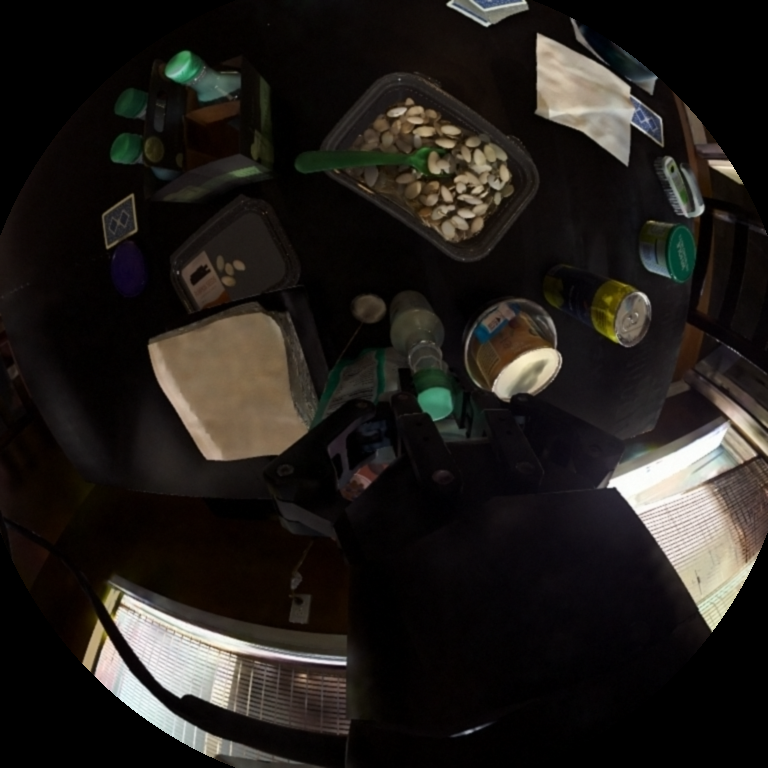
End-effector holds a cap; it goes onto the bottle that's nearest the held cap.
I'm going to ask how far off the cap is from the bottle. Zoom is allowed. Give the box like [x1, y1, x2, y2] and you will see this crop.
[380, 330, 480, 430]
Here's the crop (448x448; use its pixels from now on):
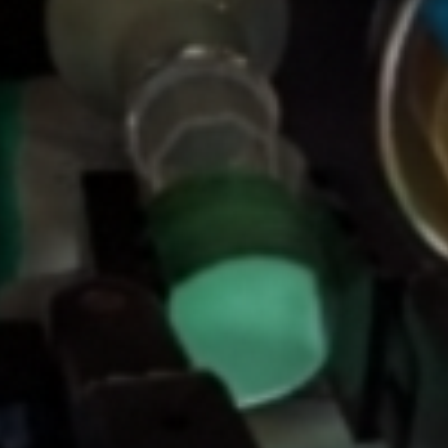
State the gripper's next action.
Swing the cap's rear end 5° to the near side, pivoting on its leading end. Shift the cap 2.3 mm right and 2.9 mm to the far side. Then push it straight on.
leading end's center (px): (218, 246)
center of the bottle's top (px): (215, 173)
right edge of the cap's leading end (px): (308, 220)
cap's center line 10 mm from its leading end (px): (231, 290)
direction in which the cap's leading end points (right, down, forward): [-0.03, -0.56, 0.83]
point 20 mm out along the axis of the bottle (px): (234, 238)
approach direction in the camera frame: [0.00, -0.50, 0.87]
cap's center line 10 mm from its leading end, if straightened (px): (229, 285)
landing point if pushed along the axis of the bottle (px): (195, 161)
